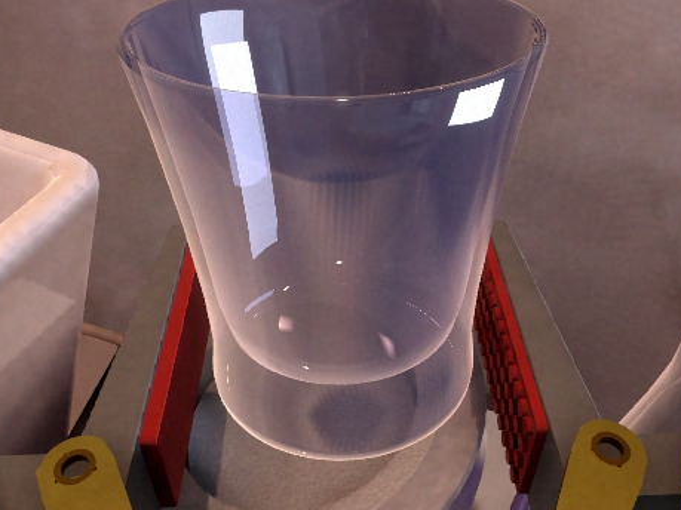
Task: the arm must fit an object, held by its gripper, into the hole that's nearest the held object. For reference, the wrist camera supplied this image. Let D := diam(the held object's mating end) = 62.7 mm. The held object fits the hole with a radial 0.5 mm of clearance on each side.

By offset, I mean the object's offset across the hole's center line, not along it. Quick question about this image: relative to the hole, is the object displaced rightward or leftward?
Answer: It's displaced rightward.

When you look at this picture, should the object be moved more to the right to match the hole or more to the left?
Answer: left

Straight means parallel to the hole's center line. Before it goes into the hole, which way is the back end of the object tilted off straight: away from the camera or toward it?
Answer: The back end is tilted 6° away from the camera.

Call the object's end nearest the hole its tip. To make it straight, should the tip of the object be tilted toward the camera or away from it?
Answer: The tip should be tilted 6° away from the camera.

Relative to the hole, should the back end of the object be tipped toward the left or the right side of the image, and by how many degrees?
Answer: Toward the left side, 9 degrees

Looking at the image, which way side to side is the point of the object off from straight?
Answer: Left

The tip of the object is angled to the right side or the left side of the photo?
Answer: It is angled to the left side.
